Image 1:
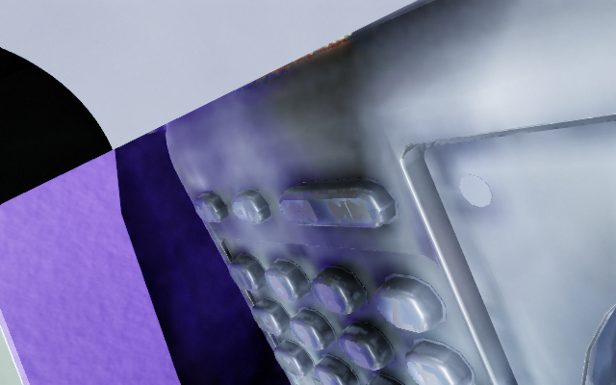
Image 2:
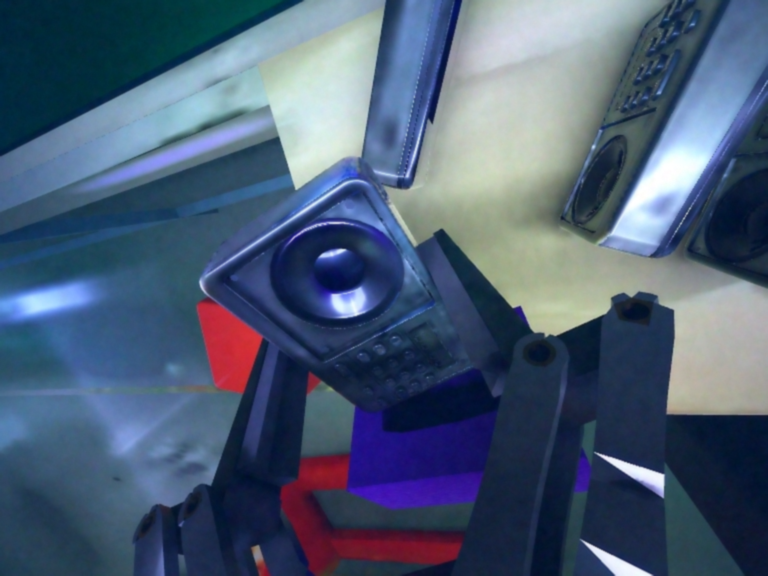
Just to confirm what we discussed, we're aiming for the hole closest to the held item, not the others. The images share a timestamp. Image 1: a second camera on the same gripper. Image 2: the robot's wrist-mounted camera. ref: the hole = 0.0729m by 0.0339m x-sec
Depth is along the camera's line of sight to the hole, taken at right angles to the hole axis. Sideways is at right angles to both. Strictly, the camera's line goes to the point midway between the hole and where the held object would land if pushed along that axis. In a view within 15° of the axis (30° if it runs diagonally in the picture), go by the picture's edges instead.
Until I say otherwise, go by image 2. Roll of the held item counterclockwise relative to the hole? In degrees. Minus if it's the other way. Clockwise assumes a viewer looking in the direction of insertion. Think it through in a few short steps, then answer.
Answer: Across its leading end, its midline runs from (370, 394) to (470, 346)
Matched to the hole, that would run from (370, 385) to (474, 356)
So it's rolled about 11° counterclockwise
So: 11
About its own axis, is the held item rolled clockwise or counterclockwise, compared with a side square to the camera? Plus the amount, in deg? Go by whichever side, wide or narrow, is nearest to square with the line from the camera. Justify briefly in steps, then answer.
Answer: Across its leading end, its midline runs from (370, 394) to (470, 346)
Square to the camera, that would run from (375, 412) to (459, 332)
So it's rolled about 22° clockwise
So: Clockwise, 22°
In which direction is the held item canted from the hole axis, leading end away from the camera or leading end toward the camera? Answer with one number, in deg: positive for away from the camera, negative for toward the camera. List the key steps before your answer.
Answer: If it were straight, the held item would be seen about 39° from end-on
It's seen about 39° from end-on
Its back end leans 39 - 39 = 0°
So: 0
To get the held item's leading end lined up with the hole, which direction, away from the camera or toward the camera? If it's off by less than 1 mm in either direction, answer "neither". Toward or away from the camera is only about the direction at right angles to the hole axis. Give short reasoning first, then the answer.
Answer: Image 2: leading end at (418, 371), hole at (437, 394)
Image 1: leading end at (302, 263), hole at (239, 291)
Let g be the gap along the axis, d the offset away from image 2's camera, and s the offset to the right in image 2
s ≈ 0.8 mm
In image 2 it looks 15.3 mm out along the axis: 0.56 g + 0.83 d = 15.3
In image 1 it looks -7.7 mm across the axis (down is positive): -0.95 d + 0.32 s = -7.7
Solving: g = 14.9 mm, d = 8.4 mm
So: Toward
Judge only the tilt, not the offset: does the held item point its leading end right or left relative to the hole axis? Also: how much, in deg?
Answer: Left, 1°
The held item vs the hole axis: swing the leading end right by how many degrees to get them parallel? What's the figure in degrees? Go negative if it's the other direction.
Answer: 1
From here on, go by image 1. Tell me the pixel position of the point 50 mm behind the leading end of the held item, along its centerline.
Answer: (554, 297)
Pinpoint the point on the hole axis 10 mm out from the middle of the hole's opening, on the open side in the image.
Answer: (263, 297)
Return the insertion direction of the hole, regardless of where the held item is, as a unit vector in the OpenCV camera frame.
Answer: [-0.54, 0.04, 0.84]
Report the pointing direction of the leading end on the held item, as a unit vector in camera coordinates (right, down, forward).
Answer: [-0.55, 0.03, 0.83]
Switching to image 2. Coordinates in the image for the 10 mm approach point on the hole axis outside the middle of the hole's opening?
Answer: (430, 386)
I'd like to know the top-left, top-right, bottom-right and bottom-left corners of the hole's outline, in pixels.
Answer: (383, 382), (495, 350), (513, 410), (381, 437)
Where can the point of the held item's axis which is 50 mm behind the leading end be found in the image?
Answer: (370, 318)
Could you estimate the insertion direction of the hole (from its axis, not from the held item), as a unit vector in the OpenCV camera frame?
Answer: [0.52, 0.64, 0.57]
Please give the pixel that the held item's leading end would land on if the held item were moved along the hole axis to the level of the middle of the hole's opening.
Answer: (430, 383)
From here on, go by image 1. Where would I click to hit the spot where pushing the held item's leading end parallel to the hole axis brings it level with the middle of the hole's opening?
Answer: (264, 258)
